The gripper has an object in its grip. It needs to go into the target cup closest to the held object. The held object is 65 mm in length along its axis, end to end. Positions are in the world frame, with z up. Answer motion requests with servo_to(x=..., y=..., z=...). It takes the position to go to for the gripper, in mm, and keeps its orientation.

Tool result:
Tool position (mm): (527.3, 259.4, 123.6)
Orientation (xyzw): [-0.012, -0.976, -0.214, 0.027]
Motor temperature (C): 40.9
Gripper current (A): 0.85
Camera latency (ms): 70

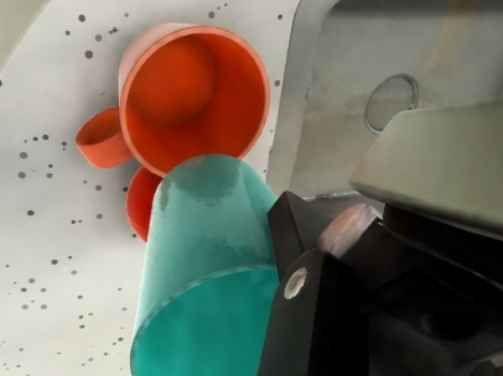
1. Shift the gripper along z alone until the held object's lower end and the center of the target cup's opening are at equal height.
servo_to(x=527.3, y=259.4, z=84.4)

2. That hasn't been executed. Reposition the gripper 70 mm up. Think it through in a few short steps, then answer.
Now at (527.3, 259.4, 123.6)
Move by (0.0, 0.0, 70.0)
x: 527.3 + 0.0 = 527.3
y: 259.4 + 0.0 = 259.4
z: 123.6 + 70.0 = 193.6
So: servo_to(x=527.3, y=259.4, z=193.6)
